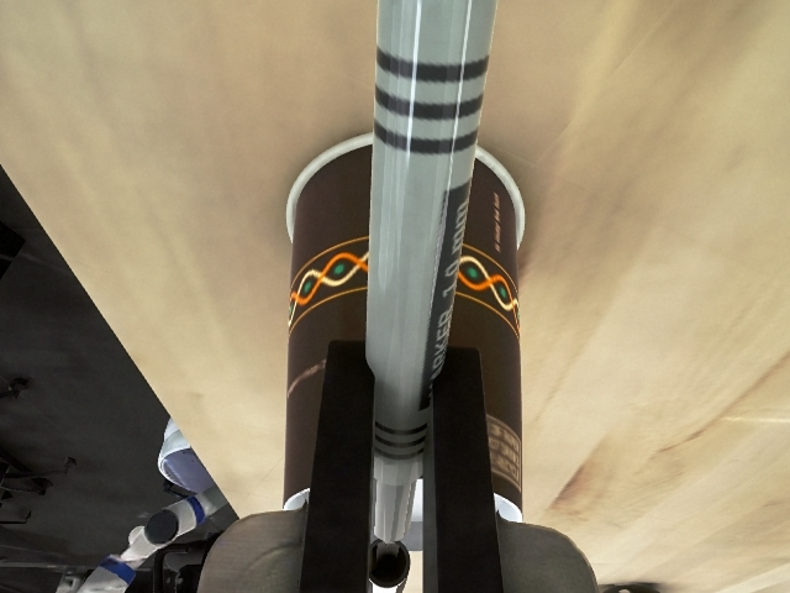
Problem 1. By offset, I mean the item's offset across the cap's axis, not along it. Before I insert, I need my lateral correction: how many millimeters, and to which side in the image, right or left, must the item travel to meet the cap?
0.7 mm, right
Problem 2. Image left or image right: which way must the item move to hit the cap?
Image right
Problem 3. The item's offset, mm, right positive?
-0.7 mm
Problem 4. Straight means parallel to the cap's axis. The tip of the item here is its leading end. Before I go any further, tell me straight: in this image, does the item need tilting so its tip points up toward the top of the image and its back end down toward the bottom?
Yes
